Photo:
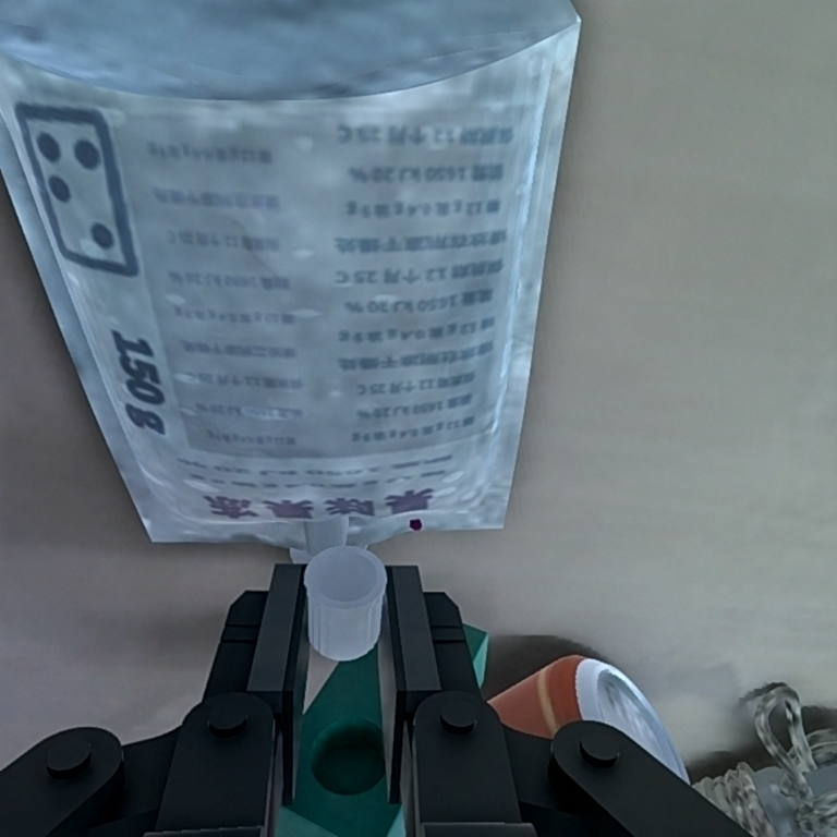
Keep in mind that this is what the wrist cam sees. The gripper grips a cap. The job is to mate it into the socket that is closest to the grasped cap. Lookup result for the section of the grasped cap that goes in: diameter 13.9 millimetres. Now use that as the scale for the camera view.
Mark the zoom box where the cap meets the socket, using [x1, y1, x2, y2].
[140, 507, 470, 837]
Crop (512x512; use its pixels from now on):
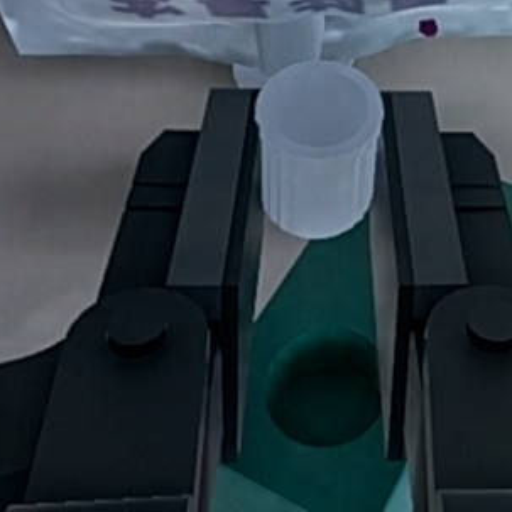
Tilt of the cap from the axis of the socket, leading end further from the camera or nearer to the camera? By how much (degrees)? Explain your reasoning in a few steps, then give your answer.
If it were straight, the cap would be seen about 38° from end-on
It's seen about 36° from end-on
Its back end leans 38 - 36 = 2° nearer to the camera, so its leading end points further from the camera
Final answer: 2° further
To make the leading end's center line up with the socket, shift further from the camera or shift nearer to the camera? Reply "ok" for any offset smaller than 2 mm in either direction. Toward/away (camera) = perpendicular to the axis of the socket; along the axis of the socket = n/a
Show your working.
Leading end at (316, 197), socket at (326, 384)
Gap along the axis ≈ 24.4 mm
Pushed straight in, it lands at (324, 309)
Its miss has a component of 75.0 px further from the camera
Scale that way ≈ 6.88 px/mm
Offset = 75.0 / 6.88 = 10.9 mm
Final answer: Nearer
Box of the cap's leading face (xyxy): [260, 152, 371, 245]
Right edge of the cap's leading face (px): (371, 193)
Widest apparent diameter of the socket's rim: 129 px
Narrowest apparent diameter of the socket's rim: 118 px
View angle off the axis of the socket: 30°
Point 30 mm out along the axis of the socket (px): (316, 243)
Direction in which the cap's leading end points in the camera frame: [-0.08, 0.80, 0.59]
